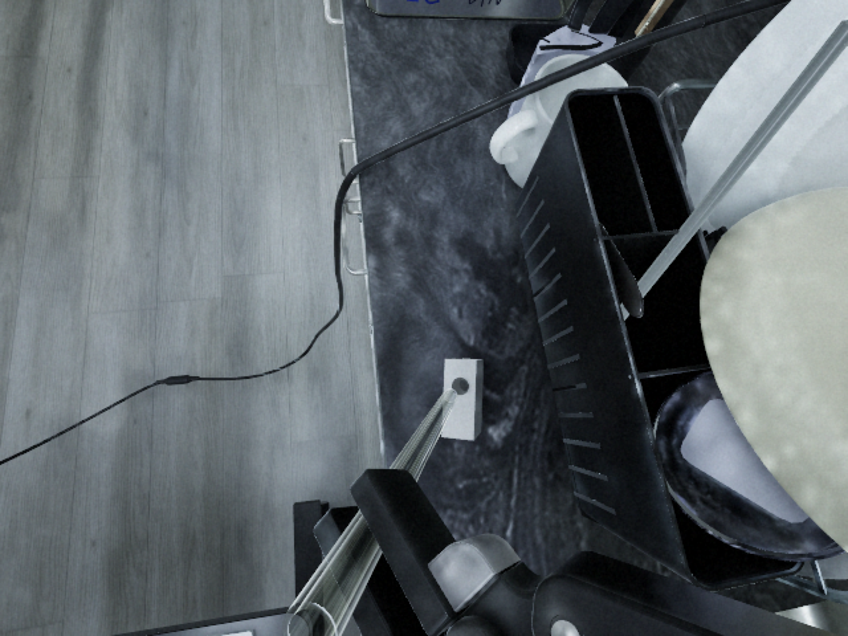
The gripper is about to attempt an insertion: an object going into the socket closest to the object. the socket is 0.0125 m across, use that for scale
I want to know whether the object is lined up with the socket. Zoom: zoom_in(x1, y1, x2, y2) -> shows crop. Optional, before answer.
zoom_in(400, 320, 540, 460)
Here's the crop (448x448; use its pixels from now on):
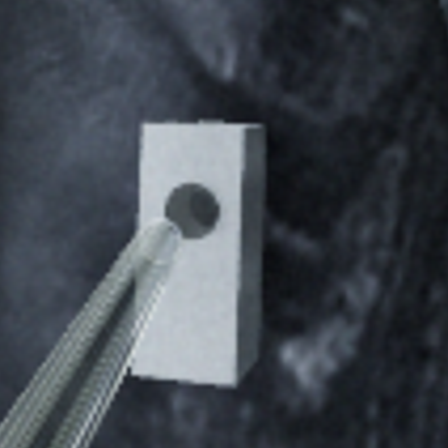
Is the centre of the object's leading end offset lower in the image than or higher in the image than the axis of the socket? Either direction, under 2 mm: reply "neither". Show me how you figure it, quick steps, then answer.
Leading end at [160, 240], socket at [191, 211]
Gap along the axis ≈ 10.2 mm
Pushed straight in, it lands at [170, 236]
Its miss has a component of 25.8 px toward the bottom of the picture
Scale that way ≈ 4.59 px/mm
Offset = 25.8 / 4.59 = 5.6 mm
=> lower
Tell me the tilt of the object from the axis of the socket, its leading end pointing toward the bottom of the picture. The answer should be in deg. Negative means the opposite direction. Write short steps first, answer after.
Leading end at [160, 240]
50 mm back along its center line: [128, 296]
If it were straight, that would be at [97, 267]
The difference has a component of 27.5 px toward the bottom of the picture
At about 5.79 px/mm, that's 27.5 / 5.79 = 4.7 mm
Its tail end leans asin(4.7 / 50) = 5° that way, so its leading end points toward the top of the picture
=> -5
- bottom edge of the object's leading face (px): [160, 264]
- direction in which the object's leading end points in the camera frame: [0.18, 0.00, 0.98]
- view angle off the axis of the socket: 12 degrees
